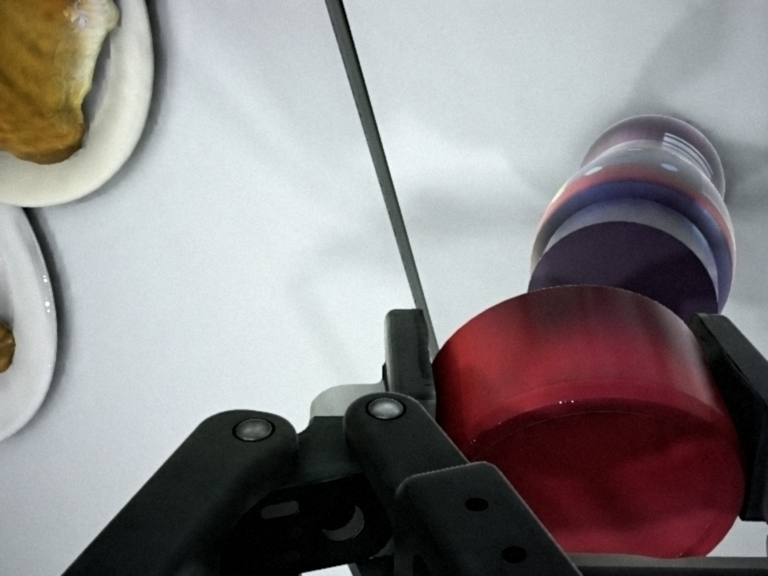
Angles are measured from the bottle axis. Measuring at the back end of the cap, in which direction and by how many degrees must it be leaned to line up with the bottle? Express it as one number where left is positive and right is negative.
+19°
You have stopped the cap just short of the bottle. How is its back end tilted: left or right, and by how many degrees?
Right, 19°
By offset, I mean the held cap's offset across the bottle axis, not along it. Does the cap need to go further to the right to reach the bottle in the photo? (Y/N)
Y
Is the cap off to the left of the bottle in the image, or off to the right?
It's off to the left.
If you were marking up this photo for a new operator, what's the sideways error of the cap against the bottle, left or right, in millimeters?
Left, 6.2 mm
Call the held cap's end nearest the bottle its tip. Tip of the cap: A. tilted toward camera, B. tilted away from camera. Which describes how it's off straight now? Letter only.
A
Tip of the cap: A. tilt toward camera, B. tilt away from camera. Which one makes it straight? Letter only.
B
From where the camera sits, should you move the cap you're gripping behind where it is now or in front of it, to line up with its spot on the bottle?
In front
